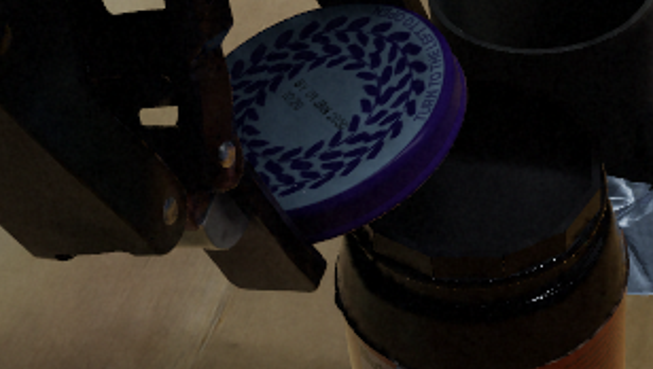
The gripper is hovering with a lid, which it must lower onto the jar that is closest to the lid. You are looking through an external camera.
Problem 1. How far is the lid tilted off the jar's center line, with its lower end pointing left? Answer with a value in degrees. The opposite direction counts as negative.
-15
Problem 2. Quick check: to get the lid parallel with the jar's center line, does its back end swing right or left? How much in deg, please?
right, 15°
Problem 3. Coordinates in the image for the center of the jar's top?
[474, 163]
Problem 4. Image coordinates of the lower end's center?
[324, 131]
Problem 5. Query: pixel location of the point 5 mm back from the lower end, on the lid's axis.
[315, 115]
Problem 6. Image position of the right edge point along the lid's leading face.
[466, 84]
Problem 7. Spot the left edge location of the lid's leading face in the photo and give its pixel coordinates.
[184, 177]
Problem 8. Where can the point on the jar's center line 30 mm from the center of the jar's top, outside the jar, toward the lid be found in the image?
[466, 63]
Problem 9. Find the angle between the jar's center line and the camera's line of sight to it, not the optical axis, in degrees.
46°
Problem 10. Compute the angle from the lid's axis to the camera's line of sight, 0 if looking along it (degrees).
51°
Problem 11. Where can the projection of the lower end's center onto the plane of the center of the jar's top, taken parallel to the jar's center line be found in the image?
[333, 182]
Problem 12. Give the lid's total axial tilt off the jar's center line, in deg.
15°
